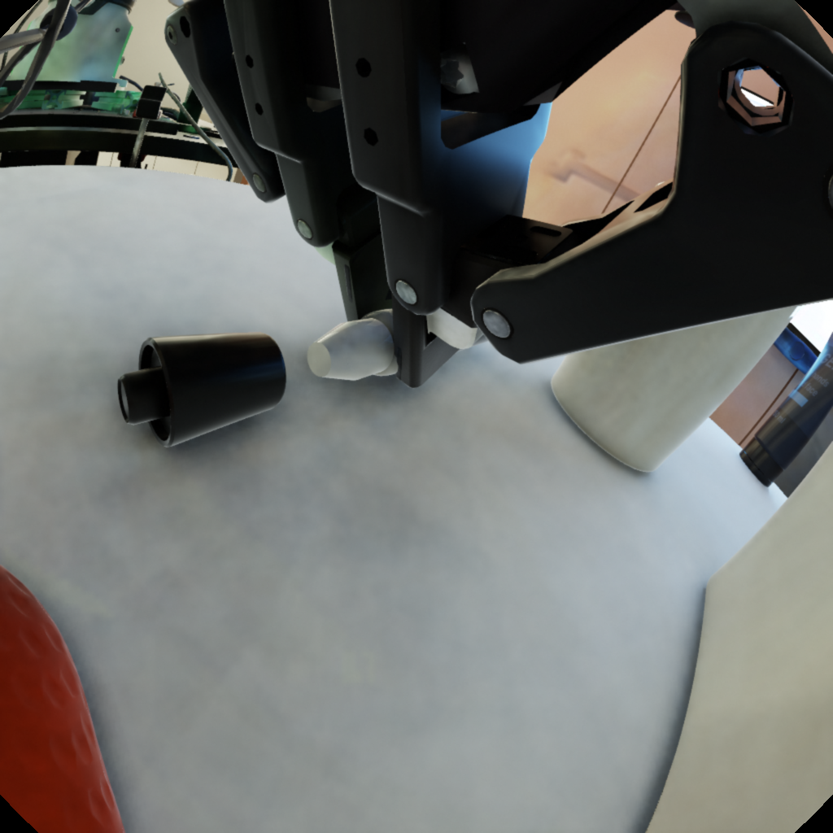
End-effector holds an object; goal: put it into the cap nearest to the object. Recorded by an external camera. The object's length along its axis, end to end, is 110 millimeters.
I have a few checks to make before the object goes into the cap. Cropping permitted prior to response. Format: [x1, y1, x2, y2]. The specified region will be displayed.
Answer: [150, 260, 420, 530]
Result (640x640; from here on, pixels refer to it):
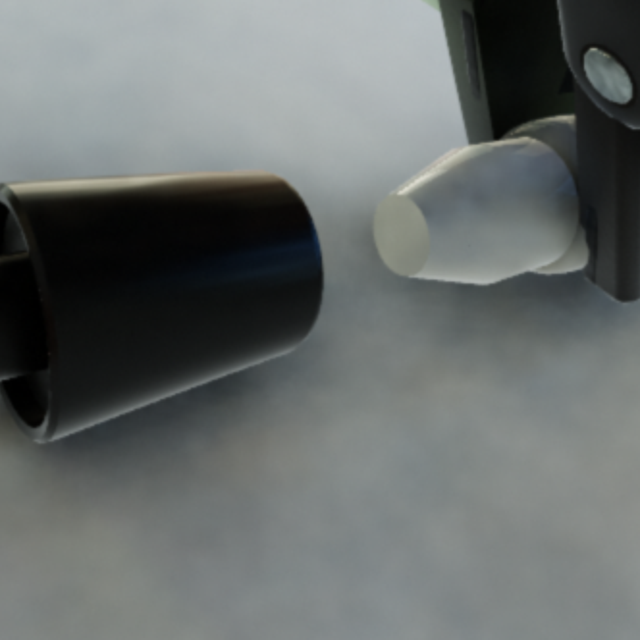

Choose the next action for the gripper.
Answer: Tilt the object's rear end 4.5 deg toward the bottom of the picture, pivoting on its leading end. Then guide it straight in.
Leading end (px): (400, 235)
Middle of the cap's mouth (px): (271, 261)
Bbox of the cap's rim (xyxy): [228, 176, 321, 346]
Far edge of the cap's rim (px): (230, 269)
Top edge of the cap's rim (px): (258, 176)
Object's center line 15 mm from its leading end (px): (504, 207)
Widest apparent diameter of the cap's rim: 172 px
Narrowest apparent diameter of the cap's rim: 90 px
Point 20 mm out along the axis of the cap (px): (440, 231)
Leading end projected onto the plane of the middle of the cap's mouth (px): (272, 257)
